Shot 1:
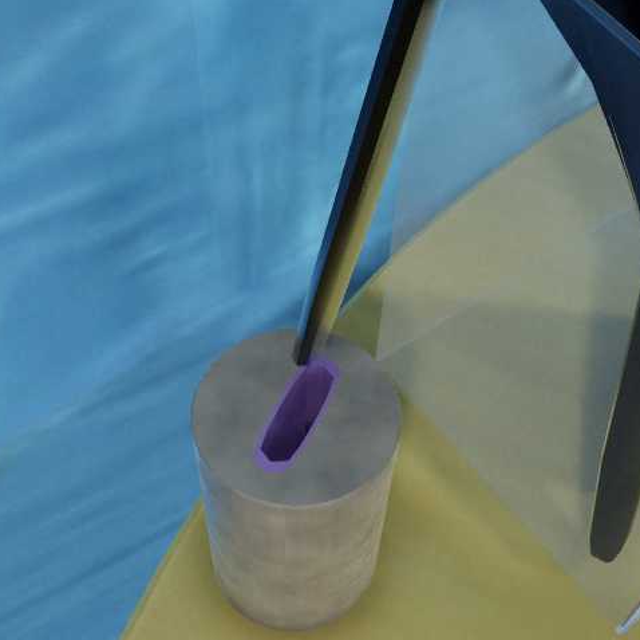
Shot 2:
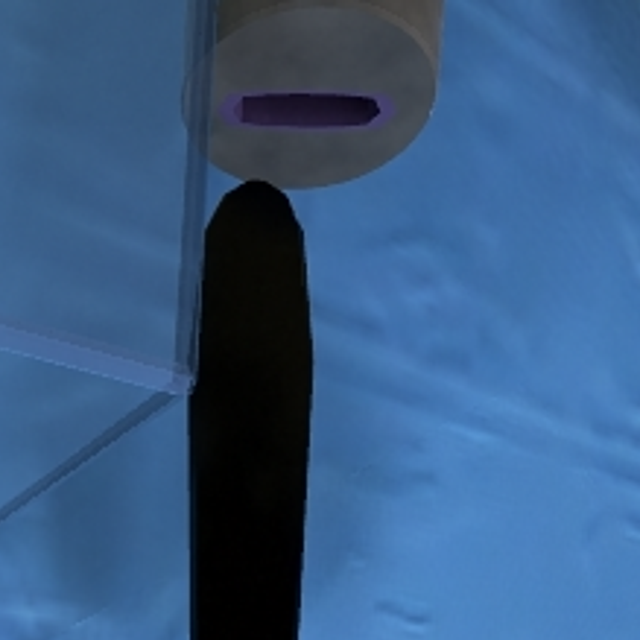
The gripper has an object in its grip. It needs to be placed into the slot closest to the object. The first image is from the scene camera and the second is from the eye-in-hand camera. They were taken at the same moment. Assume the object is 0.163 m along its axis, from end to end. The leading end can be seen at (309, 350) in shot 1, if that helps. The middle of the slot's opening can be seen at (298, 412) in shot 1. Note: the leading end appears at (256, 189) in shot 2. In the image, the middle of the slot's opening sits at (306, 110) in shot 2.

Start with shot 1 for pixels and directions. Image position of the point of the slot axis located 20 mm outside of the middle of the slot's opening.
(299, 327)
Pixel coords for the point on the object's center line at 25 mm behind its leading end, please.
(346, 237)
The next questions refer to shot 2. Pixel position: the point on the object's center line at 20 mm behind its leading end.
(247, 361)
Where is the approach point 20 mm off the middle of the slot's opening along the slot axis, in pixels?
(295, 302)
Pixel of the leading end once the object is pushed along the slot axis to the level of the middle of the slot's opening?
(260, 115)
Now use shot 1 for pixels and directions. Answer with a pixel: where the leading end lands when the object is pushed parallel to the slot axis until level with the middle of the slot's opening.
(308, 381)
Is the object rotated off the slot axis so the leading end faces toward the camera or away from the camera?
away
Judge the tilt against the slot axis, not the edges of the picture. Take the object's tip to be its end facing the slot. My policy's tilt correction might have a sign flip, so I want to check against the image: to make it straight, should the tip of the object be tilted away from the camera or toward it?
The tip should be tilted toward the camera.
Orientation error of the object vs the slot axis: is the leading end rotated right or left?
left
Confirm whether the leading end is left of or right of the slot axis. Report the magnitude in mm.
1 mm right
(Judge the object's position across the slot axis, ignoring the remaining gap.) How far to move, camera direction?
5 mm toward the camera.
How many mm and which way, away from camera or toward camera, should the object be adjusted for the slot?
5 mm toward the camera.
